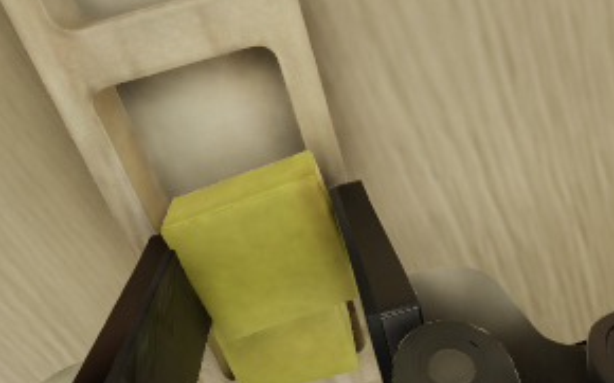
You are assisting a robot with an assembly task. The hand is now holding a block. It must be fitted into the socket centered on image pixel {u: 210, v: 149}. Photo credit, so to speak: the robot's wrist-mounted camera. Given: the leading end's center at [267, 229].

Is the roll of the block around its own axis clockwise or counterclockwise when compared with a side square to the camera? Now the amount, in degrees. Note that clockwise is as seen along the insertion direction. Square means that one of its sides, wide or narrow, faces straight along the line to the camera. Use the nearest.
Counterclockwise, 22°
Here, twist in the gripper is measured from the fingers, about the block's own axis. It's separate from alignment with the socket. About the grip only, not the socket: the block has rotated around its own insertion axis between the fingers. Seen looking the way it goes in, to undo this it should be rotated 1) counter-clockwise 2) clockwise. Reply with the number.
2
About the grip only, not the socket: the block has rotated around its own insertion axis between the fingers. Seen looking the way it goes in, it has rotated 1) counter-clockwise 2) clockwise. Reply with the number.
1
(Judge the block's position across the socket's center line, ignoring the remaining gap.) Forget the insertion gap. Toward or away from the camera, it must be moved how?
Toward the camera
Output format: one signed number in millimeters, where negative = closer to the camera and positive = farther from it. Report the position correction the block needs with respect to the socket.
-15.5
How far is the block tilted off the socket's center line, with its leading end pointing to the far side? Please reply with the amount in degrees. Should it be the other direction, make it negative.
0
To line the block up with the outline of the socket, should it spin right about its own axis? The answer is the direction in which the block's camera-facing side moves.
Yes
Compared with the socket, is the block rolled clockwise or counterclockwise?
Counterclockwise
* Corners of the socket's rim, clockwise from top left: [85, 92], [273, 40], [320, 199], [157, 241]
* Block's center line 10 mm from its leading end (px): [267, 263]
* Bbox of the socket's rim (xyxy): [85, 40, 320, 241]
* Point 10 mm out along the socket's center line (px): [202, 174]
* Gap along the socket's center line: 4.2 mm
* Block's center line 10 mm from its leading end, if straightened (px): [265, 263]
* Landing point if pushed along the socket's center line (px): [268, 217]
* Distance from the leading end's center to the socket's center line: 21.7 mm
